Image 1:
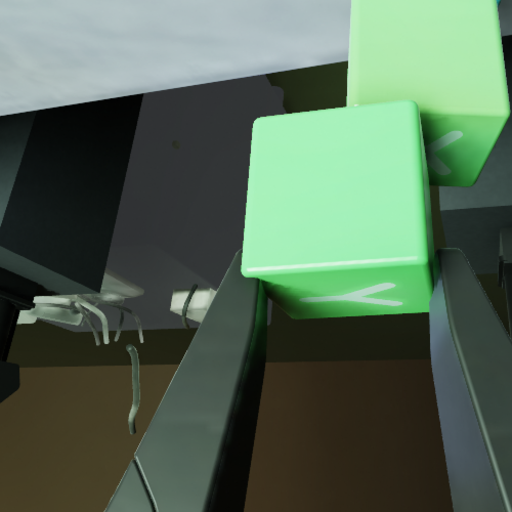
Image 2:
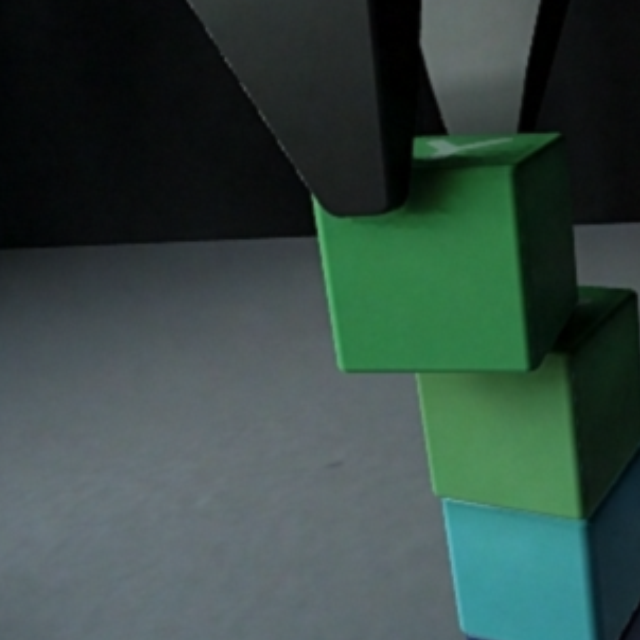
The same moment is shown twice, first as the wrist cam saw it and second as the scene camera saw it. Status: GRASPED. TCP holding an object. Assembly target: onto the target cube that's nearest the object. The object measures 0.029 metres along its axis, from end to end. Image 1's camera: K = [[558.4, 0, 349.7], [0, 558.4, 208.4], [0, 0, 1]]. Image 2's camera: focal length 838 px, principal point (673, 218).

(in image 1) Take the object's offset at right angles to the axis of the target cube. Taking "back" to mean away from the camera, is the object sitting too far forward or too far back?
too far forward
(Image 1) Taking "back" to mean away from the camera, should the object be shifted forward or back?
back
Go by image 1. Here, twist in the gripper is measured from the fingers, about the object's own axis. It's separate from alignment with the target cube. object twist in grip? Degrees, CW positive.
-13°
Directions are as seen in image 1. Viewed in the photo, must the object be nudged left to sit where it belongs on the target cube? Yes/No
No
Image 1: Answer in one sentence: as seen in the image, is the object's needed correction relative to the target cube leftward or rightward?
Its needed correction is rightward.
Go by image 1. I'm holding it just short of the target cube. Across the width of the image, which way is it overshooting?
To the left.
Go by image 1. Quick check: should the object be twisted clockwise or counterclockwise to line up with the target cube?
clockwise
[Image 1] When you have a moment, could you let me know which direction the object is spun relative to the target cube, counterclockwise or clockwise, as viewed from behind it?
Counterclockwise
